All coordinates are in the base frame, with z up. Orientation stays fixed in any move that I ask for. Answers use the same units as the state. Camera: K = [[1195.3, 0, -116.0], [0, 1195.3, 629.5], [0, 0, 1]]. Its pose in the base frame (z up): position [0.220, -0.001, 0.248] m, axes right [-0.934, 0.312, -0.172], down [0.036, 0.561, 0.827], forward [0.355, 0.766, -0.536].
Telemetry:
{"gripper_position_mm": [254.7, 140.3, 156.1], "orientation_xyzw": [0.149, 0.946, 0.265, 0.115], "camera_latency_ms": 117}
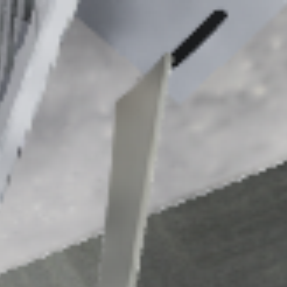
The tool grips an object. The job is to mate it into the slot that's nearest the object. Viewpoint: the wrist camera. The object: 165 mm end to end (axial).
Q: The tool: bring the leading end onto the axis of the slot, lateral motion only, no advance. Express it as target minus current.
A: [-8.8, 3.5, 0.0]
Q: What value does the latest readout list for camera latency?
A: 117 ms
